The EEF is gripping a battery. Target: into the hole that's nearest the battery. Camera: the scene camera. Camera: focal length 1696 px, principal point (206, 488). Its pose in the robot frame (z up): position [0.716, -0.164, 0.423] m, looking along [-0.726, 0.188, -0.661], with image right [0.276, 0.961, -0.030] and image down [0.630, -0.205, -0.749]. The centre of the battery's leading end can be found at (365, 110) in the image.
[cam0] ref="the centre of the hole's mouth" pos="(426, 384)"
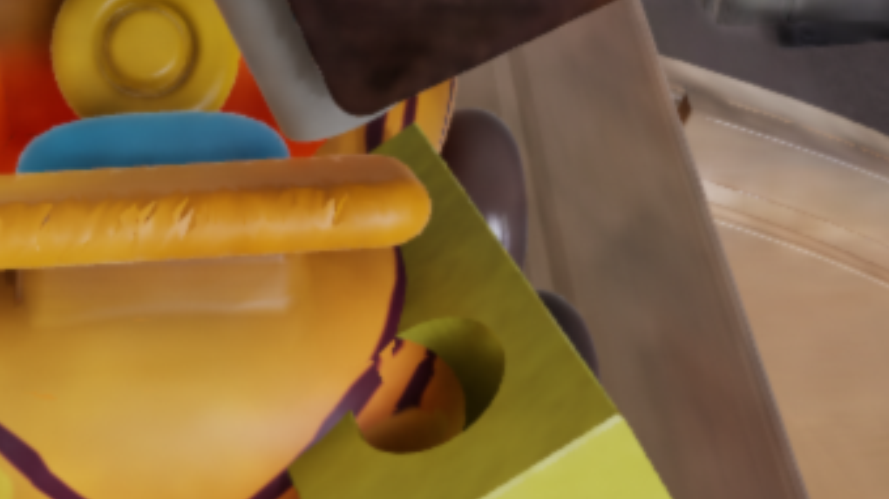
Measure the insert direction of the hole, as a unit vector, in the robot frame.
[0.00, 0.50, -0.87]

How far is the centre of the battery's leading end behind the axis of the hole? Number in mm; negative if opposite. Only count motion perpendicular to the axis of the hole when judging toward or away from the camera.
7.0

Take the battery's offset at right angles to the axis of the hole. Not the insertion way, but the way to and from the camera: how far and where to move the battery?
7.0 mm closer to the camera

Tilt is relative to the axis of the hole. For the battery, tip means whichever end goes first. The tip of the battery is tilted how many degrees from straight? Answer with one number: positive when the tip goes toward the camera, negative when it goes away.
+16°

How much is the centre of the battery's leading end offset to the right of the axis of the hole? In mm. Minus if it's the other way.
8.8

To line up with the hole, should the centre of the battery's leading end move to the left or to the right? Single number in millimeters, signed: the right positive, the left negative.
-8.8

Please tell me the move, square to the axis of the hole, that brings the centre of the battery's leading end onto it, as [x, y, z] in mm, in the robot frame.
[6.9, -7.6, -4.4]
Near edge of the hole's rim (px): (458, 435)
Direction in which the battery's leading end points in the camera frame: [0.46, 0.76, 0.45]
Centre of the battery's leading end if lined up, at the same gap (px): (304, 213)
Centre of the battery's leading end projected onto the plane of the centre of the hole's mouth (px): (478, 287)
